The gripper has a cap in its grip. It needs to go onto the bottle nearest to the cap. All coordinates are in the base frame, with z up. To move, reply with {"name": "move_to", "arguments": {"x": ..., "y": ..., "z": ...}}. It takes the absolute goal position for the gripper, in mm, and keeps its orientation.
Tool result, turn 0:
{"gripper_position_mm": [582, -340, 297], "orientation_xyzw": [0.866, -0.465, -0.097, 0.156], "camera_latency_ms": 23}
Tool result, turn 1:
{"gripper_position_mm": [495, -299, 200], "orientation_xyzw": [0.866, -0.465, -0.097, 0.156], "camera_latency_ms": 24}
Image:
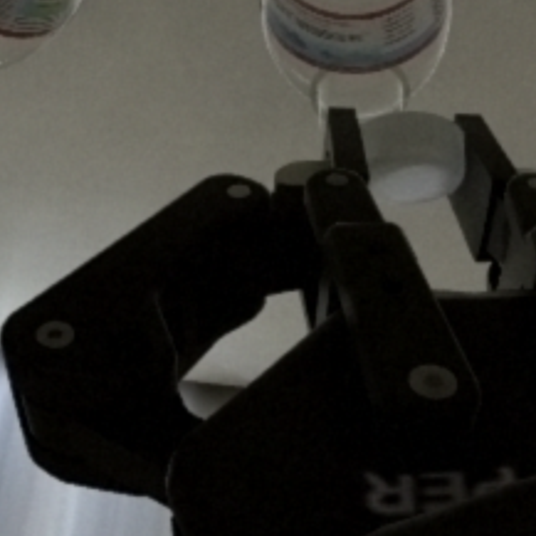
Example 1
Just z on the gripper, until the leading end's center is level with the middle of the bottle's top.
{"name": "move_to", "arguments": {"x": 495, "y": -299, "z": 189}}
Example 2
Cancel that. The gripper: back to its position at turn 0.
{"name": "move_to", "arguments": {"x": 582, "y": -340, "z": 297}}
